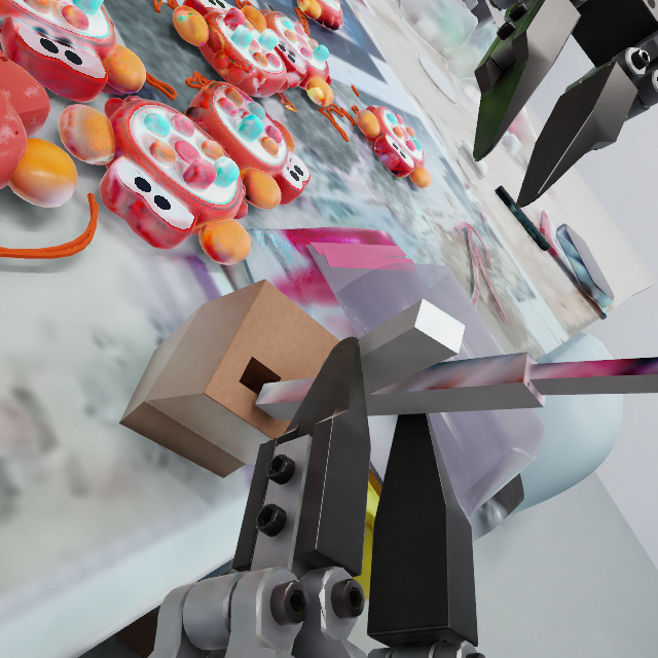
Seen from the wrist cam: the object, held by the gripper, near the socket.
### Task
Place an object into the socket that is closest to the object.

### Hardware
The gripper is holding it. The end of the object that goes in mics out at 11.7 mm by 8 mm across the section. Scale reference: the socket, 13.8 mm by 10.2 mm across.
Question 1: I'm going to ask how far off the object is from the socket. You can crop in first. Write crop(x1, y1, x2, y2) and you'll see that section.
crop(160, 340, 320, 500)
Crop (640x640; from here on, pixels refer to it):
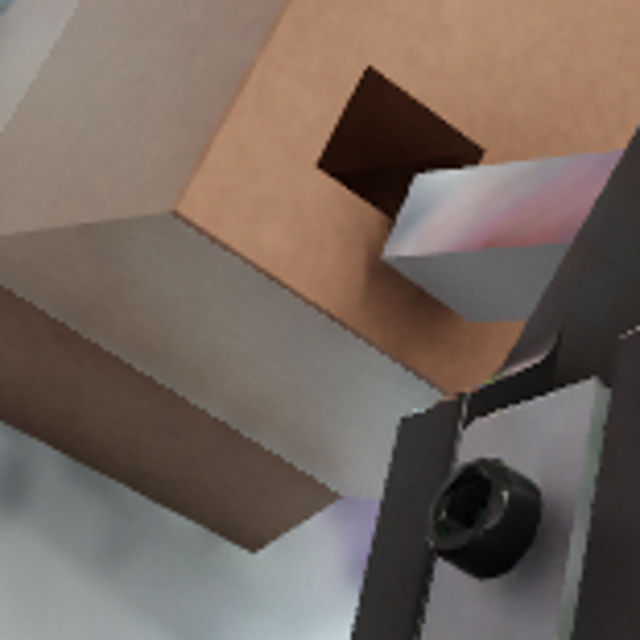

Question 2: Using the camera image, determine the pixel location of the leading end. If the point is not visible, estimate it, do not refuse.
[442, 248]

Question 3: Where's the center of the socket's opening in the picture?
[402, 158]

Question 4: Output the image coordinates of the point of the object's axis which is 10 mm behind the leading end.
[524, 243]

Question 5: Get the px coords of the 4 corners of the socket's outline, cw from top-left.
[368, 63], [486, 150], [437, 251], [314, 165]

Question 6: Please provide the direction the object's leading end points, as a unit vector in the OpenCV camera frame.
[-0.73, 0.13, 0.67]

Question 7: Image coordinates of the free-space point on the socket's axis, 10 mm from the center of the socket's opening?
[468, 148]

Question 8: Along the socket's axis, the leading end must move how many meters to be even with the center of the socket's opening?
0.0028 m

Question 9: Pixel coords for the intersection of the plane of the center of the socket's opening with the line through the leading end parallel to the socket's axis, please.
[424, 250]

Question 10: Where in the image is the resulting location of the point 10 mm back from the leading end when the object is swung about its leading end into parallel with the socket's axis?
[510, 242]

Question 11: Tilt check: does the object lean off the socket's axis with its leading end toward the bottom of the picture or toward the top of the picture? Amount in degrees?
up, 1.1°

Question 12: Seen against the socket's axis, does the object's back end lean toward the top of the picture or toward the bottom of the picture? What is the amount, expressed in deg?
down, 1.1°

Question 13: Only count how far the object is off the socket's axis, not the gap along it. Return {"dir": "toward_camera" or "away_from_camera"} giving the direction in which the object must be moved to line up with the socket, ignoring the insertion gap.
{"dir": "toward_camera"}

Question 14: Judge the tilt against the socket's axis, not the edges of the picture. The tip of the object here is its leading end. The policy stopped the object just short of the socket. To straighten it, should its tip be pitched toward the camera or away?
Its tip should be pitched away from the camera.

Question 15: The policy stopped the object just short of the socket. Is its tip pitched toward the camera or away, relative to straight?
Its tip is pitched toward the camera.

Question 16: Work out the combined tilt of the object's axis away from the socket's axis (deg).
8.2°
